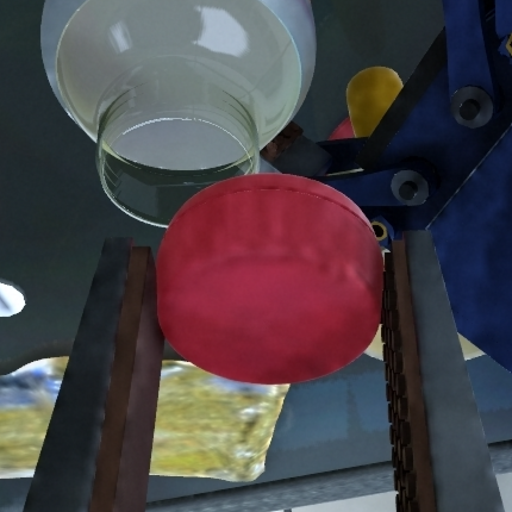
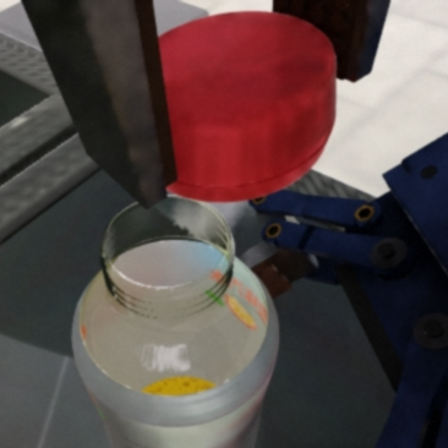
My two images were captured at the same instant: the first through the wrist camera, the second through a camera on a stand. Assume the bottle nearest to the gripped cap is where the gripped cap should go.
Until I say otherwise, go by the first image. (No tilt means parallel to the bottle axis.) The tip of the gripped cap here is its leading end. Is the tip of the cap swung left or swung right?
It's swung right.

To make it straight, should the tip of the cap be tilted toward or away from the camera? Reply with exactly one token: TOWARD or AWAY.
TOWARD

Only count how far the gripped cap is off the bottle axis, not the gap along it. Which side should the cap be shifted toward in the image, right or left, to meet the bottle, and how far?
Left, 16.8 mm

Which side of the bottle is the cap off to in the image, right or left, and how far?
Right, 16.8 mm
